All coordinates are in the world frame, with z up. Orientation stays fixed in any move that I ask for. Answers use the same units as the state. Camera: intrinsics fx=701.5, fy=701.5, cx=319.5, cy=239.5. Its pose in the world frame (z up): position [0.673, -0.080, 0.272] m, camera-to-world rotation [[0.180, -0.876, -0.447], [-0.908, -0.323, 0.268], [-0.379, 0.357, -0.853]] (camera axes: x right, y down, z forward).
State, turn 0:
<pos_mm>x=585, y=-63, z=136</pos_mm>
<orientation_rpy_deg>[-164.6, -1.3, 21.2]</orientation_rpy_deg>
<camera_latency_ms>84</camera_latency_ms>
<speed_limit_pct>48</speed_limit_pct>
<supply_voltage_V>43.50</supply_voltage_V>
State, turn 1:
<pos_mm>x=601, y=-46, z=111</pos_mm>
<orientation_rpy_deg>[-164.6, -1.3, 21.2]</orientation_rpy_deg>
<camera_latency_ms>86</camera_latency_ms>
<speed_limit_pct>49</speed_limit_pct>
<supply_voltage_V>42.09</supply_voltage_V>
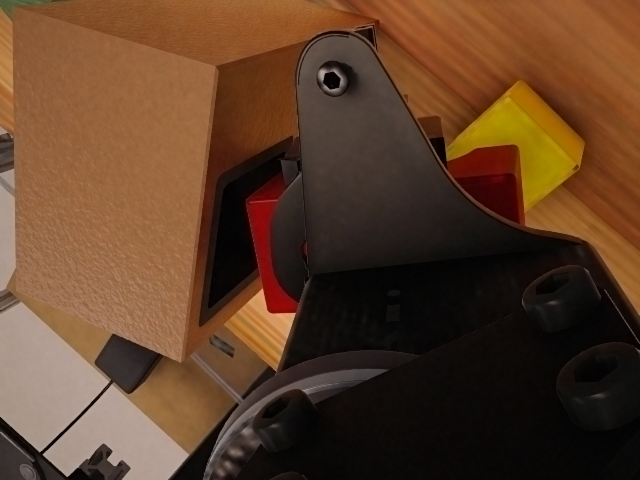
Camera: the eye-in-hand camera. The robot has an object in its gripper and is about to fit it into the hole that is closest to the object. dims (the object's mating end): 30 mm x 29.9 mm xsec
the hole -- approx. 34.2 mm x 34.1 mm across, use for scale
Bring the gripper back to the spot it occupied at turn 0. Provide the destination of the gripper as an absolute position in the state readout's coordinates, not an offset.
x=585, y=-63, z=136

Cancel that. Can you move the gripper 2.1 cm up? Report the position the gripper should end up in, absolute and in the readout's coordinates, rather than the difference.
x=601, y=-46, z=132

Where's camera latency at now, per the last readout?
86 ms
